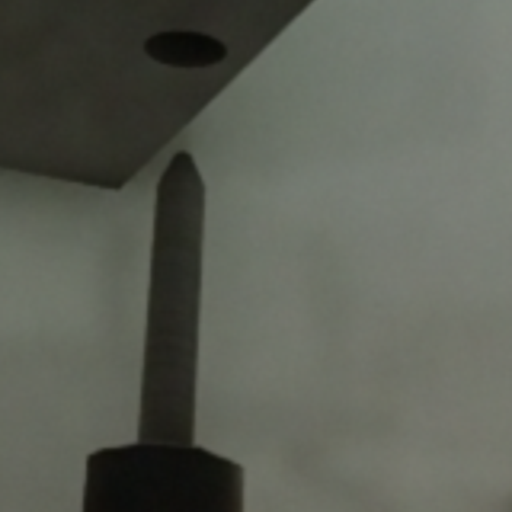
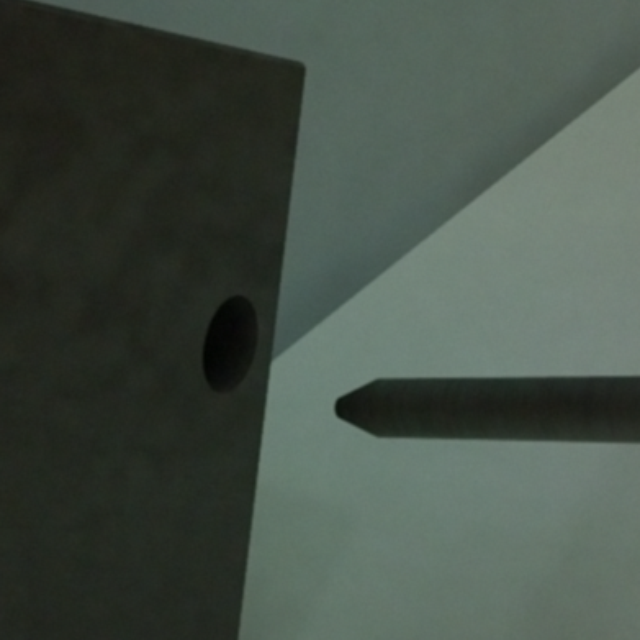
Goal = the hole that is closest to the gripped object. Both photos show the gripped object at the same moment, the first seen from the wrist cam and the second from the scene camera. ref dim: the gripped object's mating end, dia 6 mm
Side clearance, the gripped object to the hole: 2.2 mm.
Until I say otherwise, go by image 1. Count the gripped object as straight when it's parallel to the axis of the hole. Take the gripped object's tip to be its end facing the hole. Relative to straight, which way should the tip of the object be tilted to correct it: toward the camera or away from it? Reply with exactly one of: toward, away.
toward
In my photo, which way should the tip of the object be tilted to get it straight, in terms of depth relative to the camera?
Toward the camera
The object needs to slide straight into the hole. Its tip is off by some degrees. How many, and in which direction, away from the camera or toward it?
14 degrees, away from the camera.
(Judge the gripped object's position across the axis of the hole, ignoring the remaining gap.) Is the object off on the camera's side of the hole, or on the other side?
the other side
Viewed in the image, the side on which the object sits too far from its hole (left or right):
Right
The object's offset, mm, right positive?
1 mm
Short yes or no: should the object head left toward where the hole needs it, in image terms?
Yes
